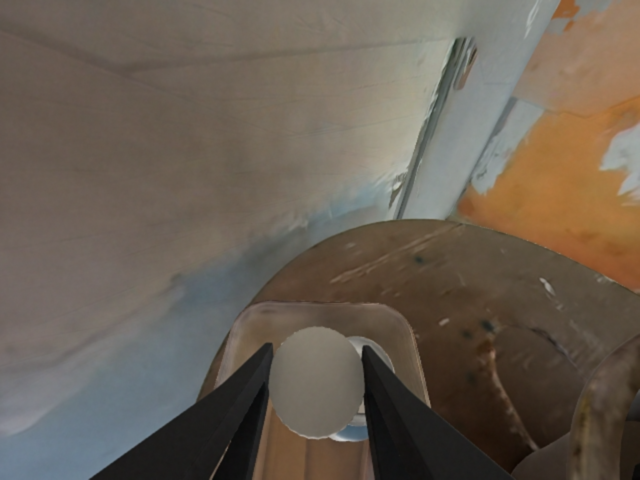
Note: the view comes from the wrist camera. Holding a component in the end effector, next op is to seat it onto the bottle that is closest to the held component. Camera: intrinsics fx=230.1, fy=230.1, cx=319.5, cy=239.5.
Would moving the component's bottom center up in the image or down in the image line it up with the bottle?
up
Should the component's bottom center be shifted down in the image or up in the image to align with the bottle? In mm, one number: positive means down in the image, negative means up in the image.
-4
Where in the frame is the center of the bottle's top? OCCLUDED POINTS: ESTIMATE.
(359, 372)
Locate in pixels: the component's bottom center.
(316, 381)
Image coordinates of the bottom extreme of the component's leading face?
(316, 439)
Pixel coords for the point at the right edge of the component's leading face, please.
(361, 381)
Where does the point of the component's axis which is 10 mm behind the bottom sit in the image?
(316, 375)
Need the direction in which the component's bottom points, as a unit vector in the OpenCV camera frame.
[-0.01, 0.67, 0.74]
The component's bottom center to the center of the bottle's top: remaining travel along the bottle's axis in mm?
Unclear when looking along the axis: probably 0 to 5 mm. A look from the side would help.
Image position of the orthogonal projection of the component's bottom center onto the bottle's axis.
(360, 371)
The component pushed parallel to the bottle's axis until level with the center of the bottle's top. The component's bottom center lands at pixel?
(316, 382)
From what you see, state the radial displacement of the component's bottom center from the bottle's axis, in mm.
21
